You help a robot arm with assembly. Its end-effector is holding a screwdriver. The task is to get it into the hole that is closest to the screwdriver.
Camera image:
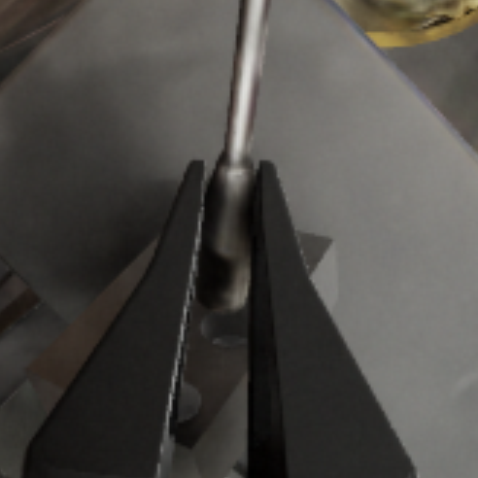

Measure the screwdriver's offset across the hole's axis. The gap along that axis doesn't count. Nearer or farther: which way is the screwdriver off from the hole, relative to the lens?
Farther

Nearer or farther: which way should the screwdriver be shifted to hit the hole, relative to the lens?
Nearer

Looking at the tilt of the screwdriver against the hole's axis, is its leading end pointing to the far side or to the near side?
Far side

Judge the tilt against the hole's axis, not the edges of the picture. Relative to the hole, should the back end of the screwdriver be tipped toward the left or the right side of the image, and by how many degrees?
Toward the left side, 11.5 degrees

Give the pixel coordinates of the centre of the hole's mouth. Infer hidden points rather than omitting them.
[227, 327]

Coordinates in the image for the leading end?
[218, 295]

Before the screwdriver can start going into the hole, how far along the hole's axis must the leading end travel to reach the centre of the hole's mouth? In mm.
9.1 mm

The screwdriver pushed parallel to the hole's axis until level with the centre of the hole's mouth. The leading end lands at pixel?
[223, 318]
